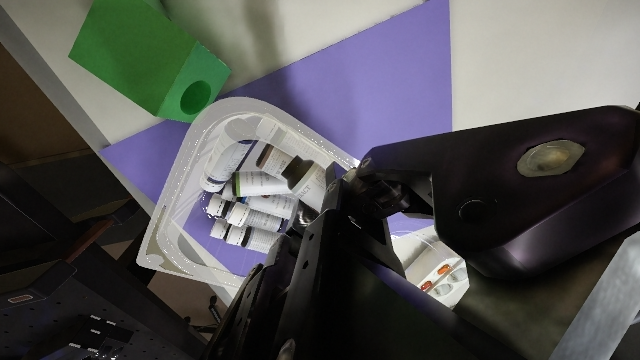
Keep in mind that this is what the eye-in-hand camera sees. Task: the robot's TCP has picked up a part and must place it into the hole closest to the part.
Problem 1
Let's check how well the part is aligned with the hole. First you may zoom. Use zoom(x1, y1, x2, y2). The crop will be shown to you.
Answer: zoom(100, 0, 420, 320)
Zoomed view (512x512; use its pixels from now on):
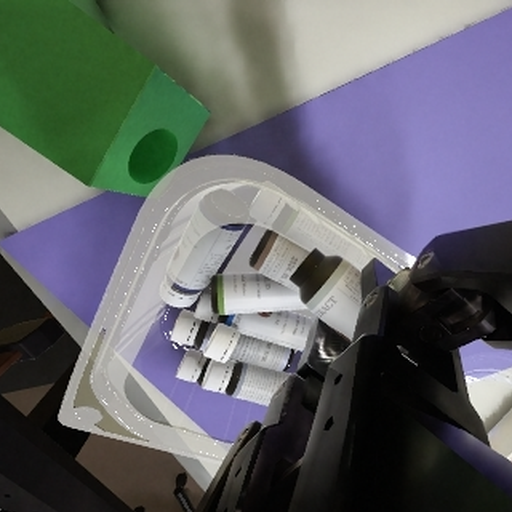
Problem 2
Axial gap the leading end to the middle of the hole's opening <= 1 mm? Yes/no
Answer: no
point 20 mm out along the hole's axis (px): (196, 187)
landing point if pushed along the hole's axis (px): (133, 144)
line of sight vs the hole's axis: 58 deg
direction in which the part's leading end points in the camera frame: [-0.76, -0.63, -0.14]
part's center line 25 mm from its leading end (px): (352, 304)
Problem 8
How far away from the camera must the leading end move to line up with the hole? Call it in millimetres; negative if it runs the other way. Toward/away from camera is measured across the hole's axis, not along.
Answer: 13.6
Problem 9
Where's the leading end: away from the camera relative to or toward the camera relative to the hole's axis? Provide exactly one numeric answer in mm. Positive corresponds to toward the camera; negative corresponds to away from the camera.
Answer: 13.6
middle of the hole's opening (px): (154, 157)
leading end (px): (302, 263)
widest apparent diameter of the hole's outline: 62 px
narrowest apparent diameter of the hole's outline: 40 px
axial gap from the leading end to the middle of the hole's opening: 73.8 mm
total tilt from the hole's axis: 5 deg
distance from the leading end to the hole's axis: 13.6 mm
